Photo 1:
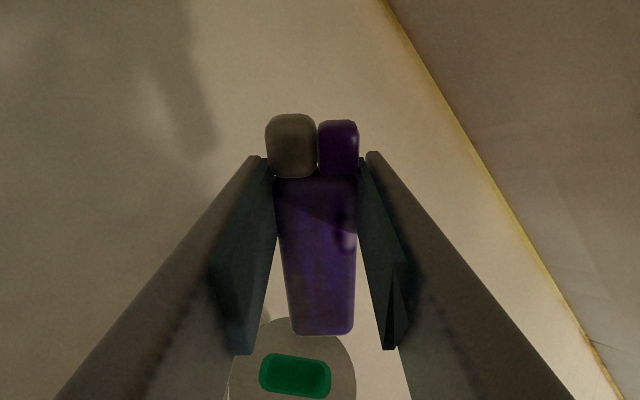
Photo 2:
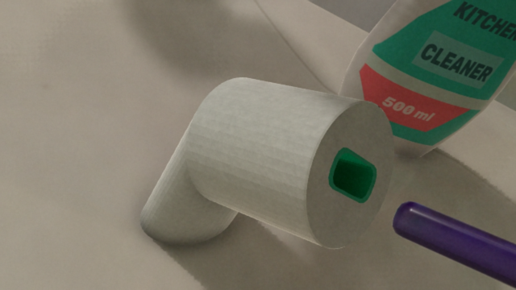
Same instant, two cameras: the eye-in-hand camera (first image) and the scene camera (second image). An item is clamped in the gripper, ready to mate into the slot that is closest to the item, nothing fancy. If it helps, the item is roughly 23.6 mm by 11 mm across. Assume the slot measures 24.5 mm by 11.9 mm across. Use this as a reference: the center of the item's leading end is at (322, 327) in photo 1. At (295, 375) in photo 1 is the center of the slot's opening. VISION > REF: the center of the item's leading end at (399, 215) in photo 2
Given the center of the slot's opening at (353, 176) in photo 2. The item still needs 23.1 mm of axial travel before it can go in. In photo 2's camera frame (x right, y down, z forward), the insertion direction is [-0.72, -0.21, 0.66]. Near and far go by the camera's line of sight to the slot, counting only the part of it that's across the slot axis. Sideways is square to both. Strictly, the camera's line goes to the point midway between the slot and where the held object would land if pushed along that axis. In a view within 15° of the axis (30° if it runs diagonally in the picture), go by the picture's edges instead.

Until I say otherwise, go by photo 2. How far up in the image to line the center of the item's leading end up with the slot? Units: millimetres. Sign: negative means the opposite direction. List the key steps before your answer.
Leading end at (399, 215), slot at (353, 176)
Gap along the axis ≈ 23.1 mm
Pushed straight in, it lands at (337, 195)
Its miss has a component of 22.8 px down in the image
Scale that way ≈ 2.99 px/mm
Offset = 22.8 / 2.99 = 7.6 mm
Answer: 7.6
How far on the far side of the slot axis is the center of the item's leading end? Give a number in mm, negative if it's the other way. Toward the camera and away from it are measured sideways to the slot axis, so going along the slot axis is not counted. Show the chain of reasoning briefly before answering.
Photo 2: leading end at (399, 215), slot at (353, 176)
Photo 1: leading end at (322, 327), slot at (295, 375)
Let g be the gap along the axis, d the offset away from photo 2's camera, and s the offset downward in photo 2
s ≈ 7.6 mm
In photo 2 it looks 16.4 mm out along the axis: 0.85 g + 0.52 d - 0.01 s = 16.4
In photo 1 it looks 2.7 mm across the axis (right is positive): -0.92 d - 0.38 s = 2.7
Solving: g = 23.1 mm, d = -6.1 mm
Answer: -6.1
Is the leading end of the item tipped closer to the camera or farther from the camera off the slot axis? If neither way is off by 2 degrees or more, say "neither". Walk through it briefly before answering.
If it were straight, the item would be seen about 64° from end-on
It's seen about 78° from end-on
Its back end leans 78 - 64 = 14° farther from the camera, so its leading end points closer to the camera
Answer: closer
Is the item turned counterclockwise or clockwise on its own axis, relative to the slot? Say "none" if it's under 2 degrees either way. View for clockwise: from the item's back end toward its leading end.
counterclockwise
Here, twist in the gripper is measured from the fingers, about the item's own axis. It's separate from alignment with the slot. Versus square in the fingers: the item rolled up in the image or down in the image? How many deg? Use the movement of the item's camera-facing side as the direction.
0 degrees
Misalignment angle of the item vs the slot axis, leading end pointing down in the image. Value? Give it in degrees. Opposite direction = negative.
-6
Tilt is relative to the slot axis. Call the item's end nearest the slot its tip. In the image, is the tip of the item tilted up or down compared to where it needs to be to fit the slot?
up
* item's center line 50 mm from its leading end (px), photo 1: (317, 219)
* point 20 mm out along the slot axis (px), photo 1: (305, 350)
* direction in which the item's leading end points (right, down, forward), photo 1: [0.04, 0.86, 0.51]
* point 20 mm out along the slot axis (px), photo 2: (406, 192)
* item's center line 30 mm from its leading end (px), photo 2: (499, 259)
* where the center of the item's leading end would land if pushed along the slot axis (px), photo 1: (310, 356)
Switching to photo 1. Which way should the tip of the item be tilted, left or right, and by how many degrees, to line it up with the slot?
Left, 16 degrees
